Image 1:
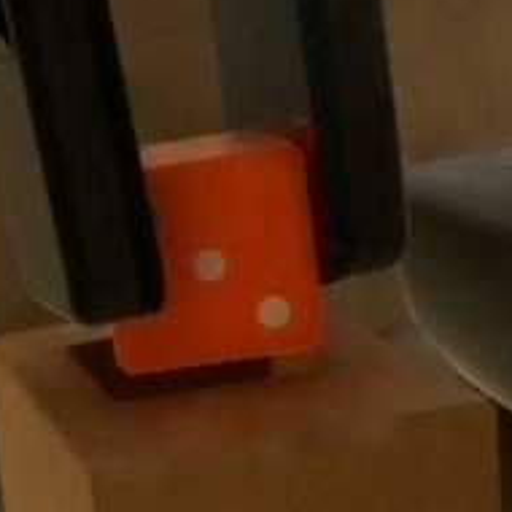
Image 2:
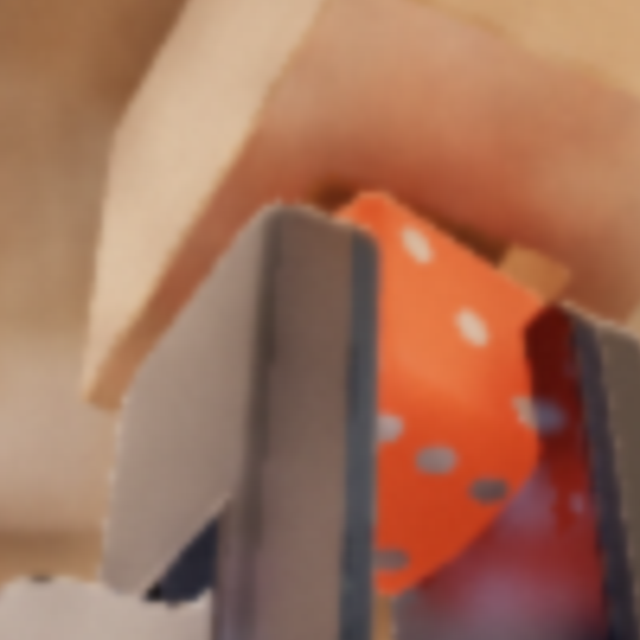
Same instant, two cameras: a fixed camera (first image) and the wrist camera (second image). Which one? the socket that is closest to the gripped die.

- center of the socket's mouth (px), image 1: [194, 354]
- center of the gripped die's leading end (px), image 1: [215, 342]
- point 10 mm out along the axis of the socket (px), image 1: [183, 231]
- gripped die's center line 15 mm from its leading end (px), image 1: [189, 152]
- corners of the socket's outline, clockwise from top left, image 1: [60, 346], [263, 311], [345, 363], [116, 404]
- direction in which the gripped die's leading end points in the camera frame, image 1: [0.18, 0.96, 0.23]
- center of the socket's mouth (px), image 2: [383, 317]
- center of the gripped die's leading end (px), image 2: [378, 305]
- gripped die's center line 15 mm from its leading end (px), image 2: [385, 492]
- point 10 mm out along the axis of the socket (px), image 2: [388, 429]
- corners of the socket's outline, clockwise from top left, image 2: [322, 166], [577, 268], [438, 449], [195, 361]
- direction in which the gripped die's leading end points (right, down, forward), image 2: [0.01, -0.58, 0.82]
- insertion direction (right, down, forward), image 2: [0.01, -0.53, 0.85]
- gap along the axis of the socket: 1.2 mm
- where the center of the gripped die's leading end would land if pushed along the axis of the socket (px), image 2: [377, 293]
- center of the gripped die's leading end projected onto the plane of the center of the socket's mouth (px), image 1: [216, 356]
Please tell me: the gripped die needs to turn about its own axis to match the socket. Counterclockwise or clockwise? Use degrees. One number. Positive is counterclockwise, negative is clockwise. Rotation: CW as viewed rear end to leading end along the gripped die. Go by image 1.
+14.2
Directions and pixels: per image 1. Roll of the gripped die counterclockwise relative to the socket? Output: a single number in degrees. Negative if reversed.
-14.2
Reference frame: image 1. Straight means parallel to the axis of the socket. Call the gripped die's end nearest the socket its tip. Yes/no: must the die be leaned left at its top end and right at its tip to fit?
no
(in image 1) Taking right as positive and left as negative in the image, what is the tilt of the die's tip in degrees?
2.6°
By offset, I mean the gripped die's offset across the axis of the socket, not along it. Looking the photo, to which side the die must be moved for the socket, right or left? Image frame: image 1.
Left
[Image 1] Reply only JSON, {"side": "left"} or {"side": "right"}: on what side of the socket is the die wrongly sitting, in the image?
{"side": "right"}
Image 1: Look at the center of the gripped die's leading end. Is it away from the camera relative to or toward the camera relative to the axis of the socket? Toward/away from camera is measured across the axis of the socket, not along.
toward
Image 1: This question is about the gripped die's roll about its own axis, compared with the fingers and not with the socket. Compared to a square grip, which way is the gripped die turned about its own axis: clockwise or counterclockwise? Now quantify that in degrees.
clockwise, 13.0 degrees
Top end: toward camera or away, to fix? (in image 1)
toward
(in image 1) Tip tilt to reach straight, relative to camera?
2.2° away from the camera.
